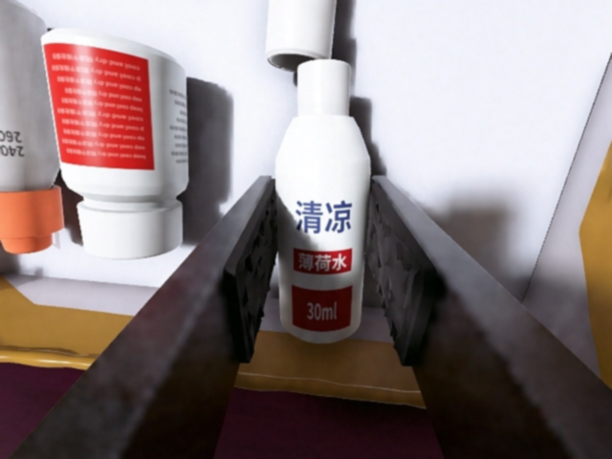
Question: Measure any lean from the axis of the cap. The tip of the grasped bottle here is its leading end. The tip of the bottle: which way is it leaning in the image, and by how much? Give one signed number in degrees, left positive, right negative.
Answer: 6°

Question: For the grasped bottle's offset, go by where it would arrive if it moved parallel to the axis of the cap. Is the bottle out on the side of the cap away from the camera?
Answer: No

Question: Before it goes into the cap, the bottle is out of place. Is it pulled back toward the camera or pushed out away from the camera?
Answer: Pulled back

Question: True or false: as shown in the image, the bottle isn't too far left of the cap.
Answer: True
